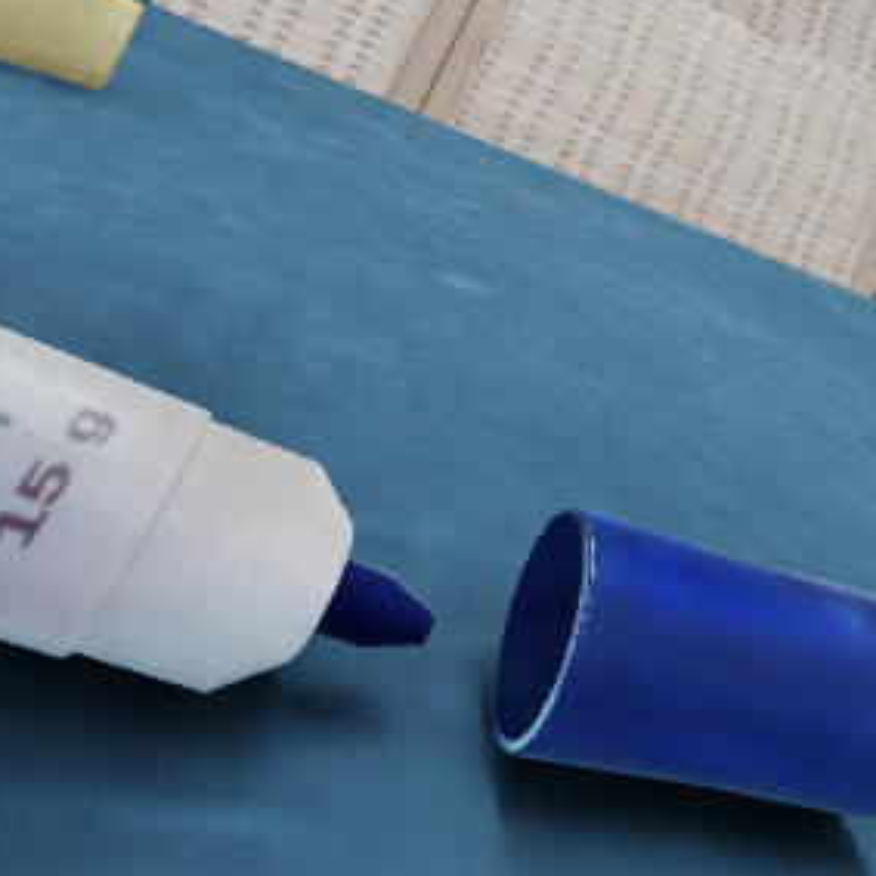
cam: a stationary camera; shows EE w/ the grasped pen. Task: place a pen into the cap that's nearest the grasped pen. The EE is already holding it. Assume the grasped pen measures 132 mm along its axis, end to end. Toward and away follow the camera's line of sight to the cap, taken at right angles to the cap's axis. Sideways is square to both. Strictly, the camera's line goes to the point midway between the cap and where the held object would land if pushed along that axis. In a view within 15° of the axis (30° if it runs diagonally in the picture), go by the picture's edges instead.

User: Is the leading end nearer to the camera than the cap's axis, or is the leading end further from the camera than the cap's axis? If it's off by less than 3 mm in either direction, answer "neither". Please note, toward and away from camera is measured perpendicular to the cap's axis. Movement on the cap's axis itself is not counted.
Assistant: neither
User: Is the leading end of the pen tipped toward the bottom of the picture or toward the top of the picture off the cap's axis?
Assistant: Down
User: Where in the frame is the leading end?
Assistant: [426, 628]
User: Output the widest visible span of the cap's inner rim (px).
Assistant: 233
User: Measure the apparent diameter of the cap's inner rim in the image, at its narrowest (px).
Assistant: 66
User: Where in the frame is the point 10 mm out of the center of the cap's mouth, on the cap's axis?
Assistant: [407, 587]
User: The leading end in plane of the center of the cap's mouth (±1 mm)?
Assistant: No
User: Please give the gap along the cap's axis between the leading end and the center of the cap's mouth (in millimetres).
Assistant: 7.5
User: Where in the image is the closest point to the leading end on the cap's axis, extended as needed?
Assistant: [442, 595]
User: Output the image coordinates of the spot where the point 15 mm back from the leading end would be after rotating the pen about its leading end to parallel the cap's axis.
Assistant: [207, 577]
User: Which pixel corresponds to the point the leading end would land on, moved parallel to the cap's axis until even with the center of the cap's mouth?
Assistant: [524, 651]
